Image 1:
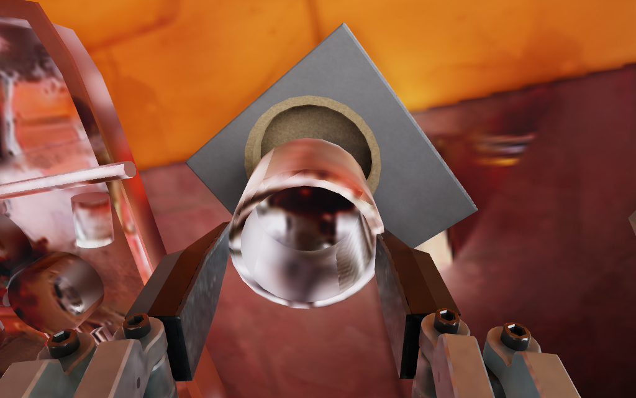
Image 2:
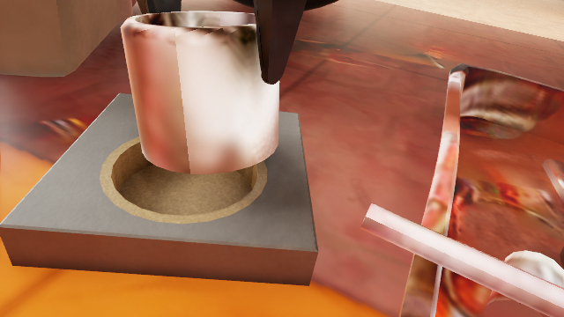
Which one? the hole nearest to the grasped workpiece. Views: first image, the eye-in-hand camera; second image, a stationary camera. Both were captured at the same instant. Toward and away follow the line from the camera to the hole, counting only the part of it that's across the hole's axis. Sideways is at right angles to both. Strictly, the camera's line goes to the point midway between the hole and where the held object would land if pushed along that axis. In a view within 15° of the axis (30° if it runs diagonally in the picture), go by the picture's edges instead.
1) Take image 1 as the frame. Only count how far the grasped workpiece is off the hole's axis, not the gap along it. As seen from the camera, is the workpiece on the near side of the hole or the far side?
far
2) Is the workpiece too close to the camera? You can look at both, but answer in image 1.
No.
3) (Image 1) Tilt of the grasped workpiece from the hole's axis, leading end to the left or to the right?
left
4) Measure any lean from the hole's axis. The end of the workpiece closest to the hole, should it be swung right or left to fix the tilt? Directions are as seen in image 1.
It should be swung right.
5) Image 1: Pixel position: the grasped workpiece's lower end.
(308, 196)
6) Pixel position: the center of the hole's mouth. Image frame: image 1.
(311, 166)
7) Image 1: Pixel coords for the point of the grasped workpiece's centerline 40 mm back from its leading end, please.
(307, 239)
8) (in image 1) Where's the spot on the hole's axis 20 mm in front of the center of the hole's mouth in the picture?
(304, 180)
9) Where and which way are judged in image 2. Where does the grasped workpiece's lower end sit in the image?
(212, 141)
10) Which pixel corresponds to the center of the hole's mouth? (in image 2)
(188, 167)
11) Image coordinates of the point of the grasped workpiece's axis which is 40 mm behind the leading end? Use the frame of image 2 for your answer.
(204, 36)
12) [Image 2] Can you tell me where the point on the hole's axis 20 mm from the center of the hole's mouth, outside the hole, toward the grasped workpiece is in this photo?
(188, 121)
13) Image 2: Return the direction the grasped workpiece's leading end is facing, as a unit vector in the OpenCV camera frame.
[-0.02, 0.89, 0.46]
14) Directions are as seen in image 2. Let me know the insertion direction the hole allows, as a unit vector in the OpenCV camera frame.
[-0.14, 0.83, 0.54]
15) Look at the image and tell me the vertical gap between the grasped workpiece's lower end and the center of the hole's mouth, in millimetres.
7.5 mm
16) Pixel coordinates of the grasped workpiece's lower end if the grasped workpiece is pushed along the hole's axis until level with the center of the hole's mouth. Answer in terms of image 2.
(211, 156)
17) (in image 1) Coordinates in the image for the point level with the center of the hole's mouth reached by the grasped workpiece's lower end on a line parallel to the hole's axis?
(310, 191)
